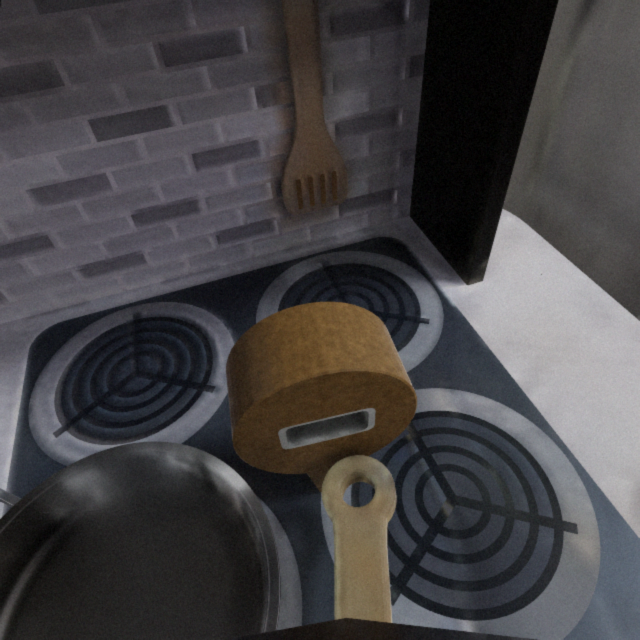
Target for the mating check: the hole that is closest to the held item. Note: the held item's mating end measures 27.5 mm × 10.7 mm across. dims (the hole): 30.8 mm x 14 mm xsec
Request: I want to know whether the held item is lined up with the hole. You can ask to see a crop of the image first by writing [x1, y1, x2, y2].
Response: [200, 330, 510, 640]
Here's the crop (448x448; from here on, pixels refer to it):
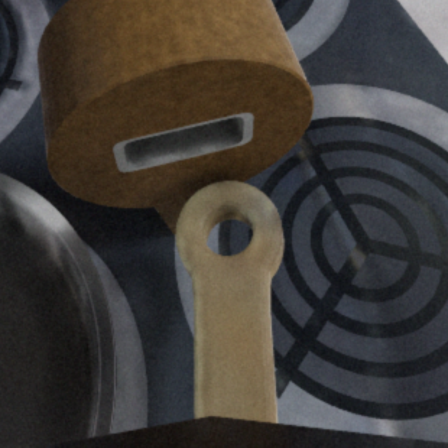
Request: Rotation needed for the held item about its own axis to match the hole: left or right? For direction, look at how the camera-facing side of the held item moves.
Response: Right
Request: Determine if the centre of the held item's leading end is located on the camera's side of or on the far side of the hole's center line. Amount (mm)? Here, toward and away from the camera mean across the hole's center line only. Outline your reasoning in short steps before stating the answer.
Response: Leading end at (228, 186), hole at (185, 143)
Gap along the axis ≈ 4.4 mm
Pushed straight in, it lands at (224, 172)
Its miss has a component of 38.8 px away from the camera
Scale that way ≈ 1.77 px/mm
Offset = 38.8 / 1.77 = 21.9 mm
=> Far side, 21.9 mm
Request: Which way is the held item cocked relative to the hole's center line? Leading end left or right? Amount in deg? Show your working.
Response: Leading end at (228, 186)
50 mm back along its center line: (235, 399)
If it were straight, that would be at (290, 393)
The difference has a component of 55.1 px left
At about 4.52 px/mm, that's 55.1 / 4.52 = 12.2 mm
Its back end leans asin(12.2 / 50) = 14° that way, so its leading end points right
=> Right, 14°
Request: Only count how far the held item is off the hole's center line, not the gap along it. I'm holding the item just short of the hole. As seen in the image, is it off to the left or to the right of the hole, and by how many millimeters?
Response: To the right, 7.9 mm
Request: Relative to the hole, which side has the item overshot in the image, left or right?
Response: Right
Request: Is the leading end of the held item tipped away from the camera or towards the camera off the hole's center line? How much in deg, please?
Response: Away, 3°
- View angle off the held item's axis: 64°
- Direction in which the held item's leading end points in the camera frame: [0.03, -0.72, 0.69]
